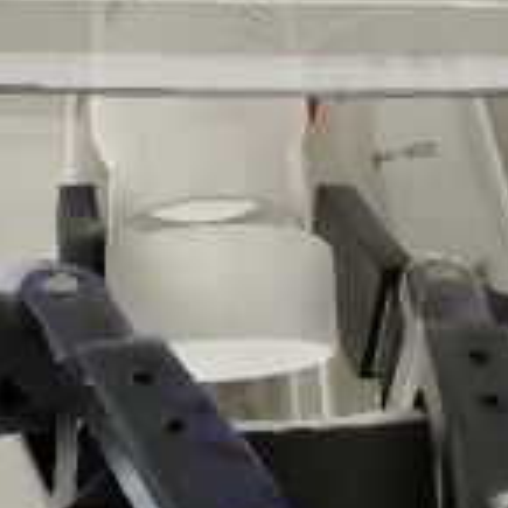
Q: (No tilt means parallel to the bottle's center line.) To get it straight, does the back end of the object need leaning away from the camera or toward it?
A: Toward the camera
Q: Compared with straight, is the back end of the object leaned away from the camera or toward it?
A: Away from the camera
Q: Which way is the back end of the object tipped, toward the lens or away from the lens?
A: Away from the lens
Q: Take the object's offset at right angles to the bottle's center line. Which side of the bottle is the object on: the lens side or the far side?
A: the lens side
